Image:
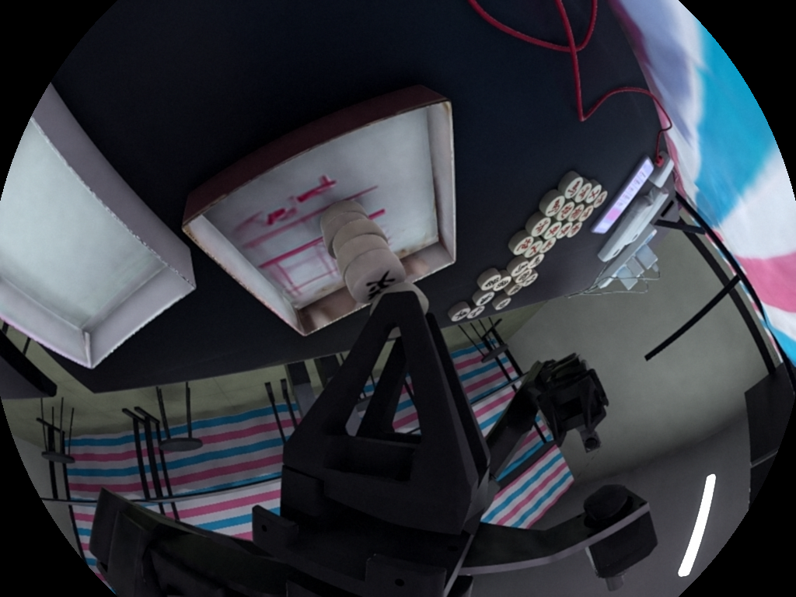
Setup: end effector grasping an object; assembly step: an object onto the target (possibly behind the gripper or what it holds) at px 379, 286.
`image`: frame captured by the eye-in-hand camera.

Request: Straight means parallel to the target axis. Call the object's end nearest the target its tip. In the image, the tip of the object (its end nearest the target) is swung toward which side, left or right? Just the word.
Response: left
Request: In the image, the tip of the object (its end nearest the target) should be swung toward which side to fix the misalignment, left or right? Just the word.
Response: right
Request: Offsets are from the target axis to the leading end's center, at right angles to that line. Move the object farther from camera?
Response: No
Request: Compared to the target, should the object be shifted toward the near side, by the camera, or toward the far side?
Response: Toward the near side, 11.0 mm.
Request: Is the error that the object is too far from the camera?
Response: Yes
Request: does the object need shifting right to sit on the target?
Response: no
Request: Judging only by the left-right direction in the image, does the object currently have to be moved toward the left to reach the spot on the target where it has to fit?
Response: Yes
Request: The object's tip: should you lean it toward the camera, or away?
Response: toward
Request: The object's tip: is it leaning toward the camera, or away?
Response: away
